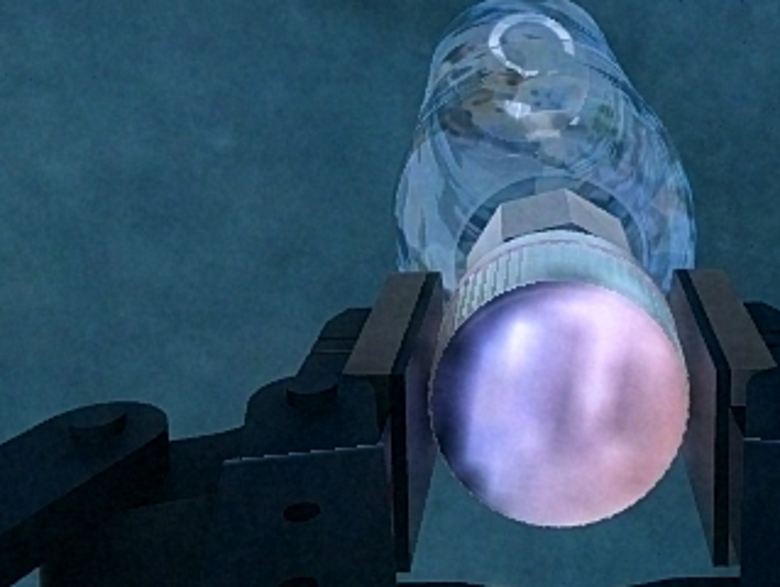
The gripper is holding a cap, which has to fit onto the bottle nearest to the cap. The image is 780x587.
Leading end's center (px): (558, 345)
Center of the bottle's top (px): (557, 310)
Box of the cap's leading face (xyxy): [440, 230, 675, 458]
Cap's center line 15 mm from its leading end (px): (559, 389)
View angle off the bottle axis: 23°
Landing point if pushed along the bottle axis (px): (554, 316)
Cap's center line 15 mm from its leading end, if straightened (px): (565, 398)
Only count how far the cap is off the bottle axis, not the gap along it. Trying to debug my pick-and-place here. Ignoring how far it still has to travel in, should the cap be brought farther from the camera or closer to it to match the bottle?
Closer
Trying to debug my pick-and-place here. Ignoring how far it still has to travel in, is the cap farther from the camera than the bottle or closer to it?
Farther
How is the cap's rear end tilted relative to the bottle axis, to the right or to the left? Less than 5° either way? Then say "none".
none
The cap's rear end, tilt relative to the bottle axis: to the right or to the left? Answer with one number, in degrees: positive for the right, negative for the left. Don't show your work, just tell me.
-2
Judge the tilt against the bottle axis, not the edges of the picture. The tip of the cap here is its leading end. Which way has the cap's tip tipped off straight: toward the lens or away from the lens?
Away from the lens, by 5°.
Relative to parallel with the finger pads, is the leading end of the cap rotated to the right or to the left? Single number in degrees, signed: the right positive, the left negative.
0
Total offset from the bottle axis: 1 mm
